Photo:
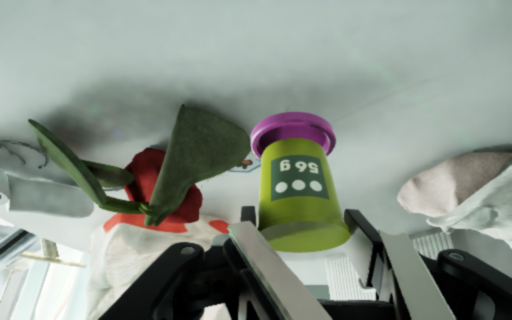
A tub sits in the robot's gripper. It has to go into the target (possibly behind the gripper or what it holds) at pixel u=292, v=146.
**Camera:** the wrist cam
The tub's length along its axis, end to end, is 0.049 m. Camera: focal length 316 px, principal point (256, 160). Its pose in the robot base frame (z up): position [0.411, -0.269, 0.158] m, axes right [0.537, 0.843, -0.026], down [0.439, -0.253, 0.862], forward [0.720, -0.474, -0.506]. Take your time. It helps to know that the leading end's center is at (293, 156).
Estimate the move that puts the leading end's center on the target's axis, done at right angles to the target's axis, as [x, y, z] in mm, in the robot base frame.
[-0.2, 0.2, 0.0]
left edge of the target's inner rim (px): (257, 148)
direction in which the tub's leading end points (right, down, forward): [0.01, -0.84, 0.54]
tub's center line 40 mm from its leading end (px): (297, 221)
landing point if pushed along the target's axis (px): (292, 147)

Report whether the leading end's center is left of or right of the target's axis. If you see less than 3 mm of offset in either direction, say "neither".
neither

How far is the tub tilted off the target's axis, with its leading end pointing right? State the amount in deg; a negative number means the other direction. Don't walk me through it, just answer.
-1
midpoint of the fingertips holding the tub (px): (298, 222)

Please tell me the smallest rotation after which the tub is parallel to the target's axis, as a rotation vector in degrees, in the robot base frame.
[2, 1, 0]
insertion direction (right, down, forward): [0.03, -0.86, 0.51]

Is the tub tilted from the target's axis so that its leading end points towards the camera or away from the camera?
away

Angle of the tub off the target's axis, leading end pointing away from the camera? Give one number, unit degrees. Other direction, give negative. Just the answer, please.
2

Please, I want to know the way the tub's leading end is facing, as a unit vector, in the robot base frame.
[0.02, -0.03, -1.00]
